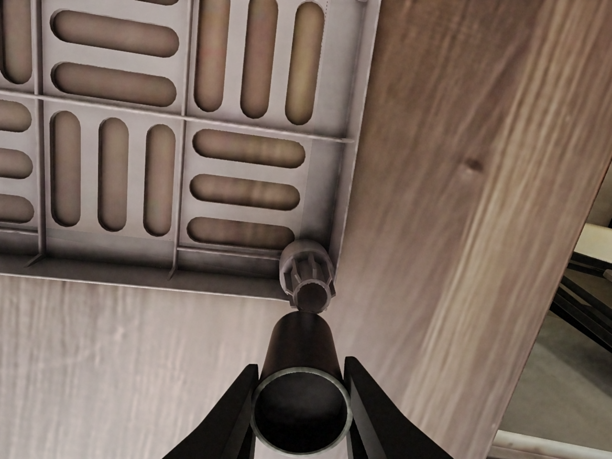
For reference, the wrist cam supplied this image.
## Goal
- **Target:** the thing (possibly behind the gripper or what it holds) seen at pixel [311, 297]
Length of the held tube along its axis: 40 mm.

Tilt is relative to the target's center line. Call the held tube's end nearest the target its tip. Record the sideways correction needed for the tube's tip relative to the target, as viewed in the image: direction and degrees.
Left, 4°
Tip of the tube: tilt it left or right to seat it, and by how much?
Left by 4°
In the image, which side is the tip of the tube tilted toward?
Right
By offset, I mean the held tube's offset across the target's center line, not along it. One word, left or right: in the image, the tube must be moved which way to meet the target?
right
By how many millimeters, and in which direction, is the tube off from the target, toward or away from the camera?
14 mm away from the camera
